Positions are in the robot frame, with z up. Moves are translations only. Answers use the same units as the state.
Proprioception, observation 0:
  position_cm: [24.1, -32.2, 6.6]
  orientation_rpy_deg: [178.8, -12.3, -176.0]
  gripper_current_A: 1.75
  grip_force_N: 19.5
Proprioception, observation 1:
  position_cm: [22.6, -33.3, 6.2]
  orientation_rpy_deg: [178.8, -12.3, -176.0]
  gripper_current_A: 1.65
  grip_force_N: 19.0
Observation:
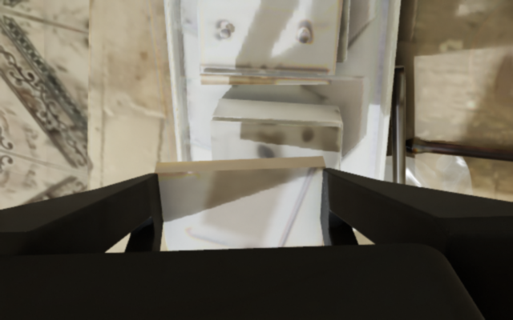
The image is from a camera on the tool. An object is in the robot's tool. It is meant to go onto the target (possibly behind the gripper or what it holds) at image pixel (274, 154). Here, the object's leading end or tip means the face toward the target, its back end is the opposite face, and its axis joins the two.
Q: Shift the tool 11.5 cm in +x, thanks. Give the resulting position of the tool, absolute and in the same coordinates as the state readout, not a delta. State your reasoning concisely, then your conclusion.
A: Now at [22.6, -33.3, 6.2]
Move by [11.5, 0.0, 0.0]
x: 22.6 + 11.5 = 34.1
y: -33.3 + 0.0 = -33.3
z: 6.2 + 0.0 = 6.2
Answer: [34.1, -33.3, 6.2]
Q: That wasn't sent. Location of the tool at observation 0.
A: [24.1, -32.2, 6.6]
